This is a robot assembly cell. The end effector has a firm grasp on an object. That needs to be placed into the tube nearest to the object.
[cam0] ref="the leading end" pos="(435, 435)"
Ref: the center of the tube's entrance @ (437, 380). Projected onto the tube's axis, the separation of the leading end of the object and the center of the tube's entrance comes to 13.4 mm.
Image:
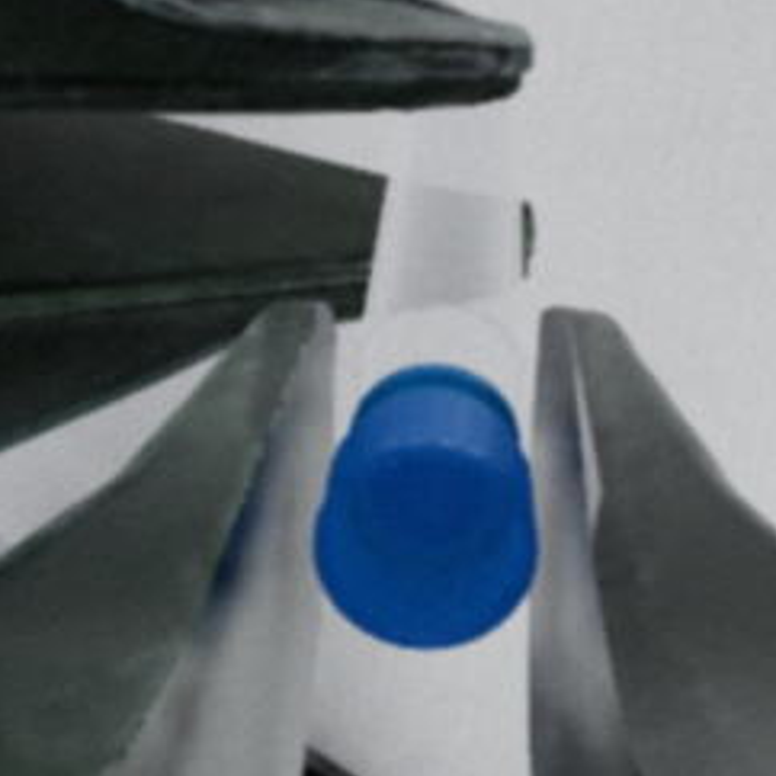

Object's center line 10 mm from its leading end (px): (429, 500)
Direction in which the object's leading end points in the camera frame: [0.03, -0.27, 0.96]
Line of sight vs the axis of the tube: 26°
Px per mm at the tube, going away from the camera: 12.8
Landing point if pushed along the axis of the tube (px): (442, 347)
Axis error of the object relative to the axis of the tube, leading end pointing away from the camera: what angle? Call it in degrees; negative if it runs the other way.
4
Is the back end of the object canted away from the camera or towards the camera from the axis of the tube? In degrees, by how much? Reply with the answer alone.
4° towards
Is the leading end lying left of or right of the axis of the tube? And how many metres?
0.000 m
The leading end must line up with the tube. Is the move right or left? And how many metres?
0.000 m
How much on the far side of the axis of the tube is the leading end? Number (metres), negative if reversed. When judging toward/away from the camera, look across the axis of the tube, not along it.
-0.003
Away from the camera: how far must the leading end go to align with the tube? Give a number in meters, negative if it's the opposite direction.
0.003
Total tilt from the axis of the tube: 4°
